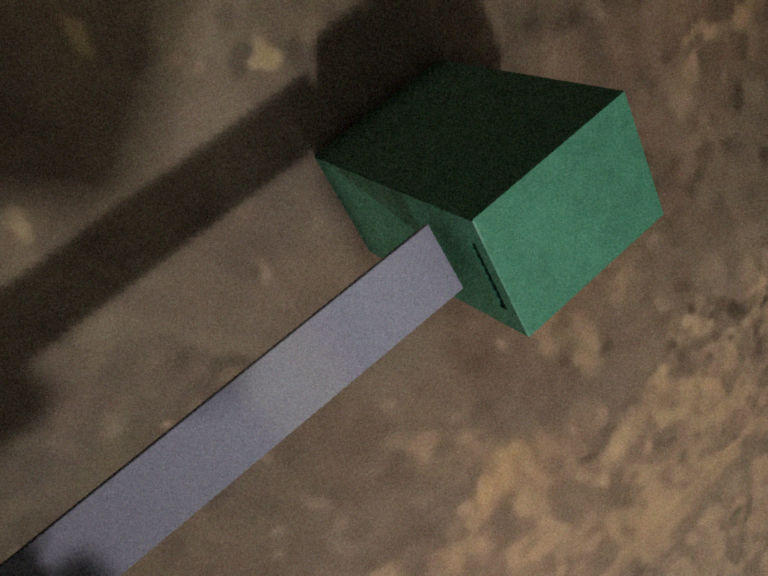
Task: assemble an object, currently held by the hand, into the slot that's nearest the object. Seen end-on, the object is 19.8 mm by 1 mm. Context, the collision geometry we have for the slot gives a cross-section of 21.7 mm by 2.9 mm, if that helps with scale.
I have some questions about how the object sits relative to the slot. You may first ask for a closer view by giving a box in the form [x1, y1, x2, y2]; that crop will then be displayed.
[190, 140, 540, 490]
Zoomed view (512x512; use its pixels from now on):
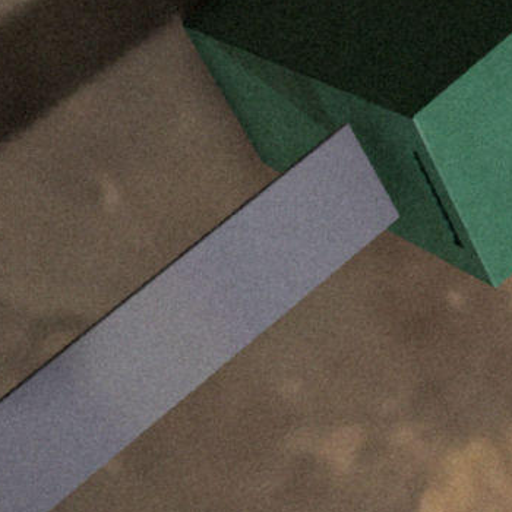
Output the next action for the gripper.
Turn the object 5° clockwise, as seen from its rear end. Shift the object 10.1 mm down in the image and 1.2 mm toward the camera. Then slide it straight in.
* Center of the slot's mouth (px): (435, 199)
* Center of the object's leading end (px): (373, 170)
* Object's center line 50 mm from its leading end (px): (131, 368)
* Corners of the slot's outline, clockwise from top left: (405, 146), (416, 151), (464, 249), (453, 243)
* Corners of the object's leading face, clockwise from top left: (345, 122), (348, 123), (399, 216), (396, 214)
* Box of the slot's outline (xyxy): [405, 146, 464, 249]
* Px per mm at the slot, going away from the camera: 2.1
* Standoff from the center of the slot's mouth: 4.4 mm
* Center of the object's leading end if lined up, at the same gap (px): (416, 216)
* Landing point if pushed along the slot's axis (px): (392, 153)
